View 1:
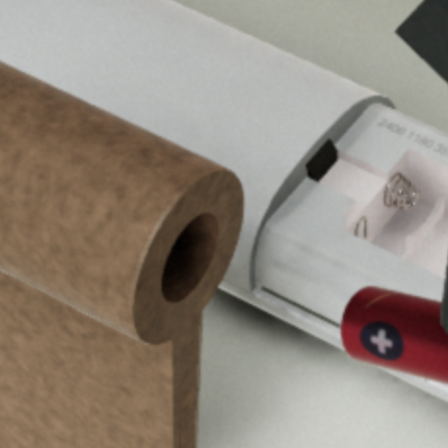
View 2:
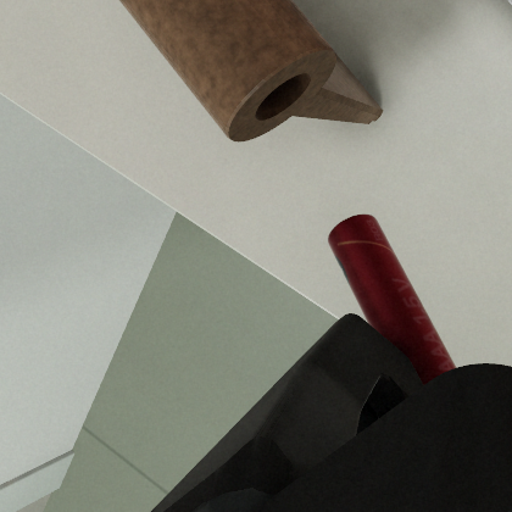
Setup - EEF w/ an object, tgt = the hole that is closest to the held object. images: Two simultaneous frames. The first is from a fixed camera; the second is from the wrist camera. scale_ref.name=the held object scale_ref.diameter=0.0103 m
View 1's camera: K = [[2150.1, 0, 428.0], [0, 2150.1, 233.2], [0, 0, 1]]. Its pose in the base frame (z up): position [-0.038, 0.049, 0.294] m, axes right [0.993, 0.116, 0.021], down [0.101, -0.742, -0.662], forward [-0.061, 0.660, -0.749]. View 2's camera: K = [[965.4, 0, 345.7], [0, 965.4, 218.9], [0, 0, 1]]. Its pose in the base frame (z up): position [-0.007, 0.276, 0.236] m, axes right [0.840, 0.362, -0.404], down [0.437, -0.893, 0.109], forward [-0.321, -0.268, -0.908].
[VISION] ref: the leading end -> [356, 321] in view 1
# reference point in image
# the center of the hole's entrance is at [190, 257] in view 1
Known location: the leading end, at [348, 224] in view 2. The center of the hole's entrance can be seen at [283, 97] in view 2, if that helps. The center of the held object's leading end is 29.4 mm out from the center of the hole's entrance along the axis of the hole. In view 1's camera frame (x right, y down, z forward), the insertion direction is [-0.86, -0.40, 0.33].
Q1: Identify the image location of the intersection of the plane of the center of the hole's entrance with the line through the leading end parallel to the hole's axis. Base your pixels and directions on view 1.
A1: [174, 232]

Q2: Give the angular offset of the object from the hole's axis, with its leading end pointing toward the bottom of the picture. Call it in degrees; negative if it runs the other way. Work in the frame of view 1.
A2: 9

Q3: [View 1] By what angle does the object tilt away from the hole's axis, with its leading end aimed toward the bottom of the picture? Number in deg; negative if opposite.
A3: 9

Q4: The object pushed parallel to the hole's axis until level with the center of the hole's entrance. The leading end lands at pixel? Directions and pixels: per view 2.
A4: [254, 106]

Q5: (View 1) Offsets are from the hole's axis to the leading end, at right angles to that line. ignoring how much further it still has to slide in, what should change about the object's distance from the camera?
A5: make it farther

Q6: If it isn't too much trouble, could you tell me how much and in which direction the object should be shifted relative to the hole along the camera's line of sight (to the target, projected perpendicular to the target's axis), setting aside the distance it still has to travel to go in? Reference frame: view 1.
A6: 8.2 mm away from the camera

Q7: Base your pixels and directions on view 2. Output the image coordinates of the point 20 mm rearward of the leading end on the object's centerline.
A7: [395, 313]

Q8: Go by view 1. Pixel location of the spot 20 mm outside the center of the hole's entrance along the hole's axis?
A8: [309, 316]

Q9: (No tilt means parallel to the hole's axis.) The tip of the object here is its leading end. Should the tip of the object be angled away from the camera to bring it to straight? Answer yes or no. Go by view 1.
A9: no

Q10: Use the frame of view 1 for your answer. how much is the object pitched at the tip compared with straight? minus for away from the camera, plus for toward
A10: -19°

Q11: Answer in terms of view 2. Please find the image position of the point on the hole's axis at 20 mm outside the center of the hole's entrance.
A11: [345, 173]

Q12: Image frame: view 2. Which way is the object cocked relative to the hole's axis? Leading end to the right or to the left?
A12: Right

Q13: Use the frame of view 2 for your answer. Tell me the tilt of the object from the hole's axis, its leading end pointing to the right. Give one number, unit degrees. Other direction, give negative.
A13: 10

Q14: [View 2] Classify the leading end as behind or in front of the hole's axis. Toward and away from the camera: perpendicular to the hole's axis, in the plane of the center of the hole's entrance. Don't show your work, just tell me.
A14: In front

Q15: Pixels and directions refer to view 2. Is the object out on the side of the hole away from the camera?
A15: No
